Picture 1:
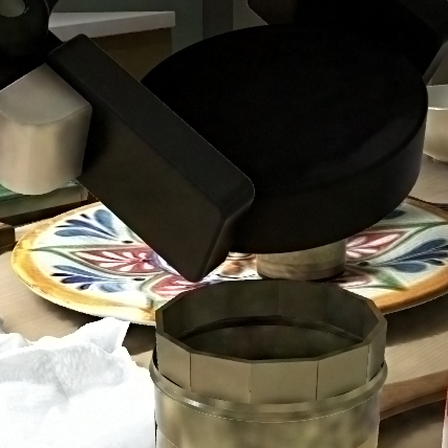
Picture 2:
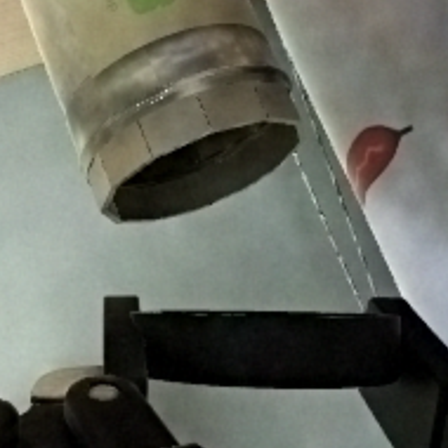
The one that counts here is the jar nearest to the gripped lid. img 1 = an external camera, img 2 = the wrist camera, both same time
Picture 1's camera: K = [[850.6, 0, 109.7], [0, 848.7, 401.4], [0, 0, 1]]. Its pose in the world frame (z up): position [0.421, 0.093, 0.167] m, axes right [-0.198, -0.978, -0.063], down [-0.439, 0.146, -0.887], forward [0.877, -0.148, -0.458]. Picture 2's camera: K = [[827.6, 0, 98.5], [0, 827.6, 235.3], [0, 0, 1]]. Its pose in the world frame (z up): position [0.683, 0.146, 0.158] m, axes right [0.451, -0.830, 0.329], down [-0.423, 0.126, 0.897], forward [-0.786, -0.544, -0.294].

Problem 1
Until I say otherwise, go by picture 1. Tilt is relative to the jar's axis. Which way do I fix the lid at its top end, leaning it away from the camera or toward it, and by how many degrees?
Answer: Away from the camera, 24°

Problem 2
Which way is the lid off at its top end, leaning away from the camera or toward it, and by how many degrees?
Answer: Toward the camera, 24°

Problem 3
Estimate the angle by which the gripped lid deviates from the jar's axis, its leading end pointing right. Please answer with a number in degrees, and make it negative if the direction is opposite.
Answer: 2

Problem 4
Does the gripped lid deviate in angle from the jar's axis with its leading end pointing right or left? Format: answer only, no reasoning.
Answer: right

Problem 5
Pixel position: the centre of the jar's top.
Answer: (266, 315)

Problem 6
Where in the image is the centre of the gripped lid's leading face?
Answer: (271, 158)

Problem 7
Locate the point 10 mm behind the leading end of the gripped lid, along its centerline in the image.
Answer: (270, 108)

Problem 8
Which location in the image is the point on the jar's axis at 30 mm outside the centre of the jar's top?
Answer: (270, 157)

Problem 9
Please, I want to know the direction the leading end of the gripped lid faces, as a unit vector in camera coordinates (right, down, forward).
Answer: [0.16, 0.62, 0.77]

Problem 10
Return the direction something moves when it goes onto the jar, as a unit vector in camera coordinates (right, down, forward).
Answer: [0.06, 0.89, 0.46]

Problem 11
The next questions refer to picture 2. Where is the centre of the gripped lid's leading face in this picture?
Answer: (260, 312)

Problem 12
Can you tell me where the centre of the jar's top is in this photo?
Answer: (203, 175)

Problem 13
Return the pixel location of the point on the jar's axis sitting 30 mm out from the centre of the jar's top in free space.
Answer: (261, 313)

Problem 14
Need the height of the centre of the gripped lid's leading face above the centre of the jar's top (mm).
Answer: 30

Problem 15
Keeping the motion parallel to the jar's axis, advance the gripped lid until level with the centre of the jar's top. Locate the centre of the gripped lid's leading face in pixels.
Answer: (203, 175)

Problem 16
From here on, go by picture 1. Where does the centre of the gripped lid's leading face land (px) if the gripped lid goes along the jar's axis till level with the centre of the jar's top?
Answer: (267, 316)
